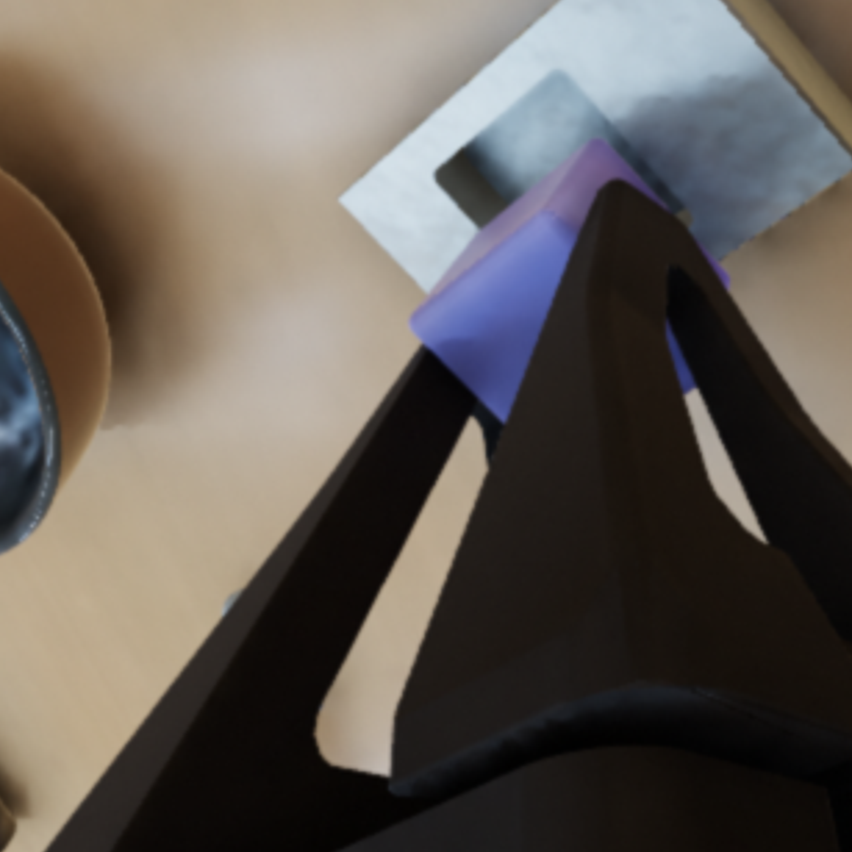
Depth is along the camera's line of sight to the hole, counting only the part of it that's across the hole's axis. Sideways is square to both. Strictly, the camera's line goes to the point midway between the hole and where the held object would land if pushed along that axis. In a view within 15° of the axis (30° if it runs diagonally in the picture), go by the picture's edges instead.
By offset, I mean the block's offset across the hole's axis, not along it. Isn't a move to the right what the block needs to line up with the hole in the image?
No

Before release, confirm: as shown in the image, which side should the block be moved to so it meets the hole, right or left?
Left

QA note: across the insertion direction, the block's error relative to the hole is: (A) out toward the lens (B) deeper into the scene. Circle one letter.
B

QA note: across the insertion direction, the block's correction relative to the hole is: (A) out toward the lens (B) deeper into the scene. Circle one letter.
A
